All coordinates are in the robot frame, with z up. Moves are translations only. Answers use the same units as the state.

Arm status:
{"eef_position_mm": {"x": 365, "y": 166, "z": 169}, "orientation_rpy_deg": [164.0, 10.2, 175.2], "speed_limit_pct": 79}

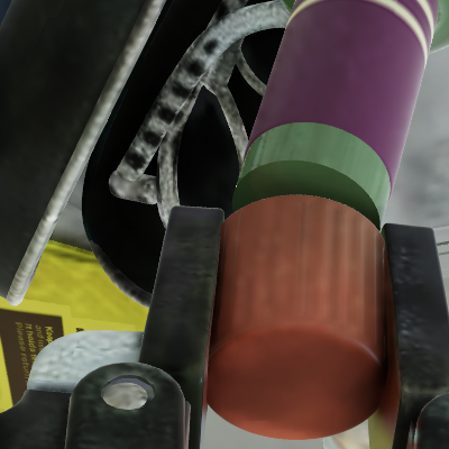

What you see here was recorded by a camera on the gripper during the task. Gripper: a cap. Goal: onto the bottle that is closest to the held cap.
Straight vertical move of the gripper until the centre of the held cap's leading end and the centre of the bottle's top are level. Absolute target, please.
{"x": 365, "y": 166, "z": 163}

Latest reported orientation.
[164.0, 10.2, 175.2]

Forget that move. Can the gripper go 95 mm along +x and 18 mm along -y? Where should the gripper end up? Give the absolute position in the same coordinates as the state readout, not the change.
{"x": 460, "y": 148, "z": 169}
